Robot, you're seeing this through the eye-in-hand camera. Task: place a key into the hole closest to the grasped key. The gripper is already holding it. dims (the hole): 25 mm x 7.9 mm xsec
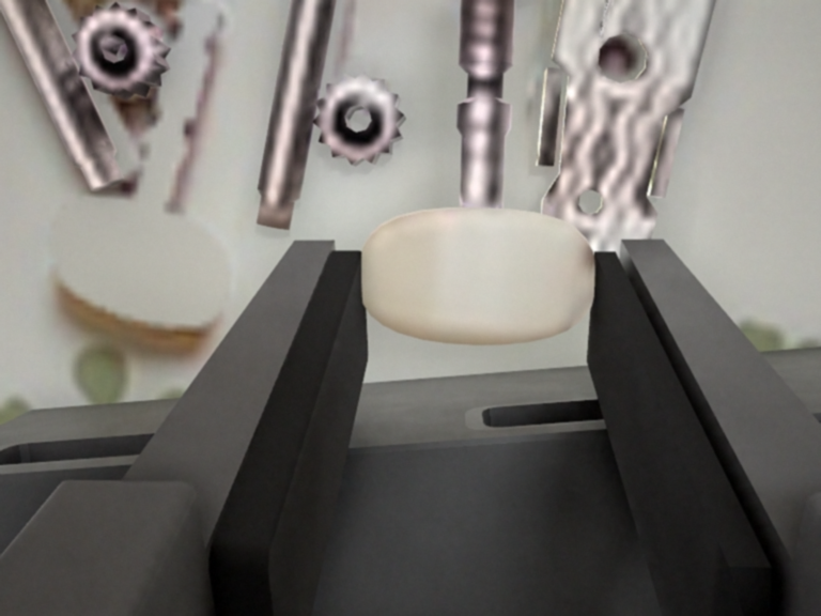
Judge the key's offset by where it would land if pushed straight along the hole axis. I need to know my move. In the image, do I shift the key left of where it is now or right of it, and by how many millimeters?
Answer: Right of it, 13 mm

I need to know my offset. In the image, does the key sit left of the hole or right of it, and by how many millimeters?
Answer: Left of it, 13 mm

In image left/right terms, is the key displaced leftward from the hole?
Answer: Yes

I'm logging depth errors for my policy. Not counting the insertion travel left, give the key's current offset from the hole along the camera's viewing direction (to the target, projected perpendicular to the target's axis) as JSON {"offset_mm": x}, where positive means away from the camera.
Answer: {"offset_mm": 2}

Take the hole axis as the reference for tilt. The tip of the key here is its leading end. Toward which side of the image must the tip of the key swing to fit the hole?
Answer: Right

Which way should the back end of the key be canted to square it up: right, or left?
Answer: It should be canted left.
